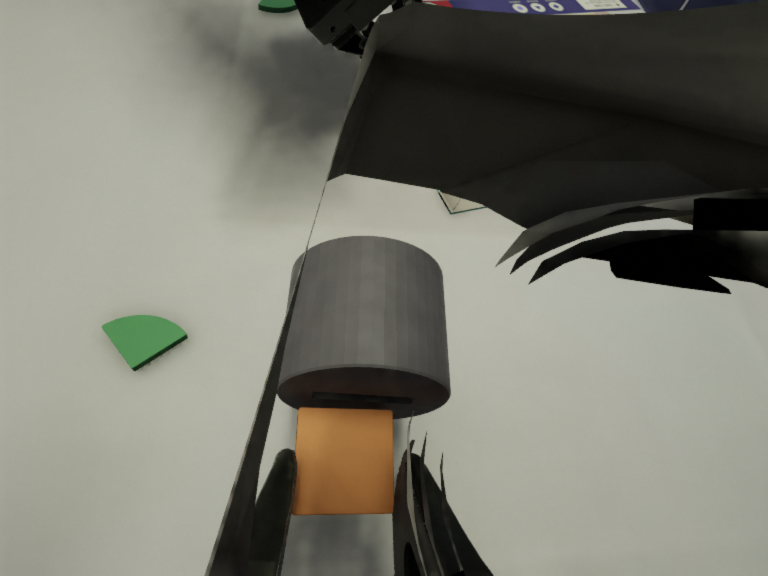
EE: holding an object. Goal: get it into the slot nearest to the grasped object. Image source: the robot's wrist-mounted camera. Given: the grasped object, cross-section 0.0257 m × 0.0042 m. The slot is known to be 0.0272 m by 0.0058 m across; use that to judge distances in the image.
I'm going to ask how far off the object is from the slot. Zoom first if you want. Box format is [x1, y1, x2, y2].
[250, 330, 480, 560]
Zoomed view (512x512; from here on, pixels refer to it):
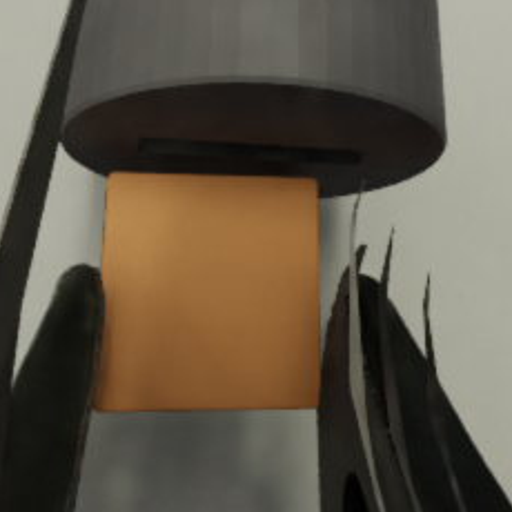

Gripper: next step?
Tilt the object's tail end 6.1° towards the camera, pivoting on its leading end. Twist it 2.5° counterclockwise, as seen from its tail end. Shift the object 5 mm right and 5 mm towards the camera. Then push it straight in.

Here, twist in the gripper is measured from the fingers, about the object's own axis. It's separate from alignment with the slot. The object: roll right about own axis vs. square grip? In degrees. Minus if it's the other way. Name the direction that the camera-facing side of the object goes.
1.7

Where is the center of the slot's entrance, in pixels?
(253, 151)

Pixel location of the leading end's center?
(213, 177)

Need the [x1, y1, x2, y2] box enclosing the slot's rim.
[137, 136, 369, 165]

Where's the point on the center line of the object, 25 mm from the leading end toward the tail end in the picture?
(207, 403)

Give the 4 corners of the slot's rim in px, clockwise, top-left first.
(139, 136), (369, 151), (358, 165), (137, 151)

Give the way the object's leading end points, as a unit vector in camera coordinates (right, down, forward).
[-0.01, -0.91, 0.42]

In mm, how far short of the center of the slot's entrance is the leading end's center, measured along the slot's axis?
2 mm

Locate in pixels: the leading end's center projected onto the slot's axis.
(252, 166)

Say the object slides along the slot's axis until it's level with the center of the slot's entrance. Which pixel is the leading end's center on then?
(213, 163)
